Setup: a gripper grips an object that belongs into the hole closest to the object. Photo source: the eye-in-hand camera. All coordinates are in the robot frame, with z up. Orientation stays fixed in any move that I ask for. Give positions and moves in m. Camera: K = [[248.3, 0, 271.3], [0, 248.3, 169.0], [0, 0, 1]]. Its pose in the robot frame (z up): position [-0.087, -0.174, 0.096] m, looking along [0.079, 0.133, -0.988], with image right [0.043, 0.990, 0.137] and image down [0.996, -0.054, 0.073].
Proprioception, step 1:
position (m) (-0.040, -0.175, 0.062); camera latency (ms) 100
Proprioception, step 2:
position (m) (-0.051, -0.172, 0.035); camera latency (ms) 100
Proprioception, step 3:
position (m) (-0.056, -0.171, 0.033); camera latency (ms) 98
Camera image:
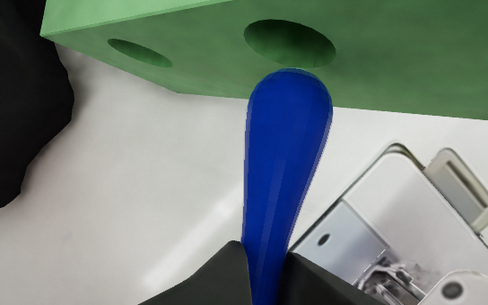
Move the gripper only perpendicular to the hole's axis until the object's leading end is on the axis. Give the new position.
(-0.057, -0.174, 0.032)

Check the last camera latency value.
98 ms

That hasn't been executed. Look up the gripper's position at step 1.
(-0.040, -0.175, 0.062)
